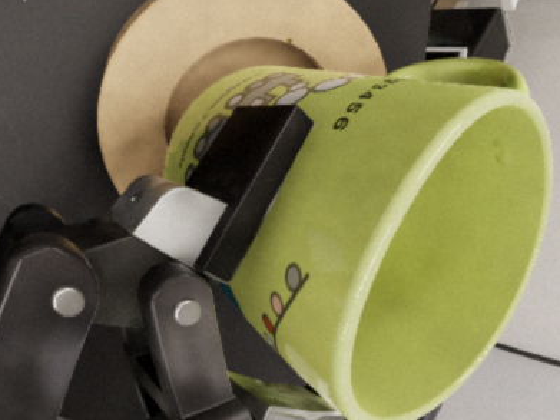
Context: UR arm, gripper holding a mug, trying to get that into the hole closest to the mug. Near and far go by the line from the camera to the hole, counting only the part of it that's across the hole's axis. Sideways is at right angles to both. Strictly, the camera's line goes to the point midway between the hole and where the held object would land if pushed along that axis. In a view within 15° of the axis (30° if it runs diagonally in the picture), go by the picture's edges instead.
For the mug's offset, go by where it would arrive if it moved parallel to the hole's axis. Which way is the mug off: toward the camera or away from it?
Away from the camera, 3.0 mm.
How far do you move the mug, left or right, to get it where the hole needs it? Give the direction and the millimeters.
6.2 mm right
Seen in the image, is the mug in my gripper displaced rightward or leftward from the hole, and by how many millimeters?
Leftward, 6.2 mm
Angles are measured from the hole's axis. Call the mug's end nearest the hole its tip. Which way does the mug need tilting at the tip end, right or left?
Right
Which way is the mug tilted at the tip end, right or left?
Left
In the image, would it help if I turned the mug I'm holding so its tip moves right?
Yes
